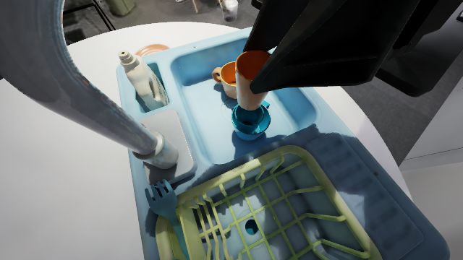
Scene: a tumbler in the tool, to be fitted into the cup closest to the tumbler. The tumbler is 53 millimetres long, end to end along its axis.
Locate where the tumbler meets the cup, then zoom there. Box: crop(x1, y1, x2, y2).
crop(190, 50, 290, 150)
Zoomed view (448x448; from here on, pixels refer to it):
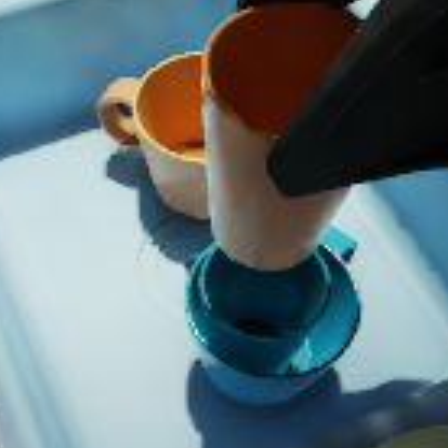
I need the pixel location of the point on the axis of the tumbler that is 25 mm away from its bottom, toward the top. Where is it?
(280,162)
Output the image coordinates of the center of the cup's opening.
(265,281)
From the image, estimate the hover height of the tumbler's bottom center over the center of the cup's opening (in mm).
25.8
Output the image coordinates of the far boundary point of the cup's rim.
(276,232)
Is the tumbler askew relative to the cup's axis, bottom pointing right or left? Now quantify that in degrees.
1 degree left
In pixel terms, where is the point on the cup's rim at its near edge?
(254,334)
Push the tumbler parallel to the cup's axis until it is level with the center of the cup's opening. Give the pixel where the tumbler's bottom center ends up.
(255,276)
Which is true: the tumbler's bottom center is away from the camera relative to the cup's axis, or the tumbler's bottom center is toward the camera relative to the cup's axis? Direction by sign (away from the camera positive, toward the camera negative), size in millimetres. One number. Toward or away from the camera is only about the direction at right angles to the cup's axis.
1.3
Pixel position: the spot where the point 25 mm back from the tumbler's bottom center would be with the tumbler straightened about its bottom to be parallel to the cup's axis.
(278,162)
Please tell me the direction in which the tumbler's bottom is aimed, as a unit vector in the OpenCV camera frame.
[-0.03, 0.42, 0.91]
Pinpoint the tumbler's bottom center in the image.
(266,225)
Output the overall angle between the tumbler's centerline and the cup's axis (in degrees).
1
